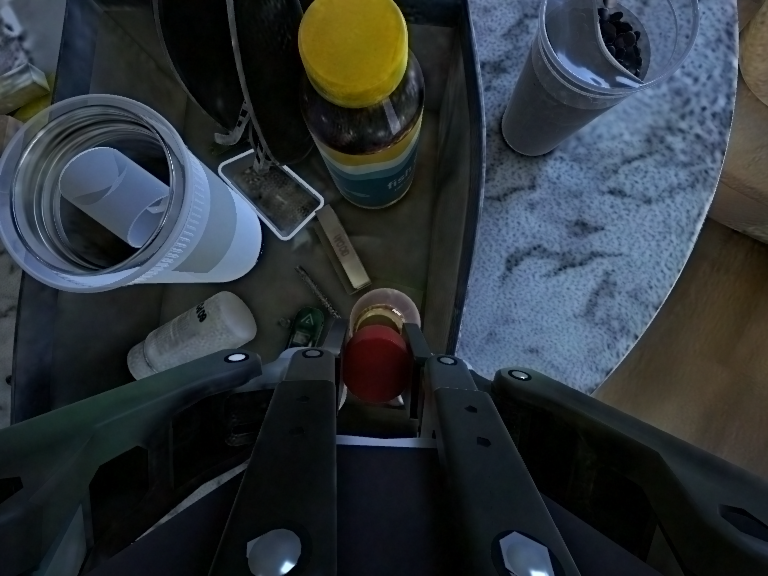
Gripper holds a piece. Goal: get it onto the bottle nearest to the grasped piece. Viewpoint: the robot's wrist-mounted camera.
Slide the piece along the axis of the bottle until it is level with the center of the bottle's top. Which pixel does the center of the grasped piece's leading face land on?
(377, 351)
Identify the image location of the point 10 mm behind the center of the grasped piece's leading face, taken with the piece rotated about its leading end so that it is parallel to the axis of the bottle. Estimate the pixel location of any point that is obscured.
(374, 358)
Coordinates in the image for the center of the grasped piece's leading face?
(376, 354)
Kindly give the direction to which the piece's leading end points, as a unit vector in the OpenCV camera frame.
[-0.03, -0.20, 0.98]
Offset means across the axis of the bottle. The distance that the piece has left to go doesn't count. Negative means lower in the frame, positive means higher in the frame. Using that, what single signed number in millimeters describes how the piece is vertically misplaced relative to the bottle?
-5.9 mm
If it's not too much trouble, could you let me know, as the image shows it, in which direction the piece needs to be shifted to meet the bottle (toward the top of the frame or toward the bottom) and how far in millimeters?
Toward the top of the frame, 5.9 mm
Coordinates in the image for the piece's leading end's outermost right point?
(407, 353)
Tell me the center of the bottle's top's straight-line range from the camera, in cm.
13.0 cm
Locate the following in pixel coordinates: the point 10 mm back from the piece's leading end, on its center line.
(376, 365)
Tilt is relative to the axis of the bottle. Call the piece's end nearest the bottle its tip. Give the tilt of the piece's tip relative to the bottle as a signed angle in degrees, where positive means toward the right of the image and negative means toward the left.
-4°
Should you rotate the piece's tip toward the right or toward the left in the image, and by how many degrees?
Toward the right, 4°
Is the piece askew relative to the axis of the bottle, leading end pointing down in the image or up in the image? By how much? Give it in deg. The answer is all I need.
up, 14 degrees
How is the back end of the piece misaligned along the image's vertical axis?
Tilted down
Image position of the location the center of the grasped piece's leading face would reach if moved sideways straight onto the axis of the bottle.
(376, 338)
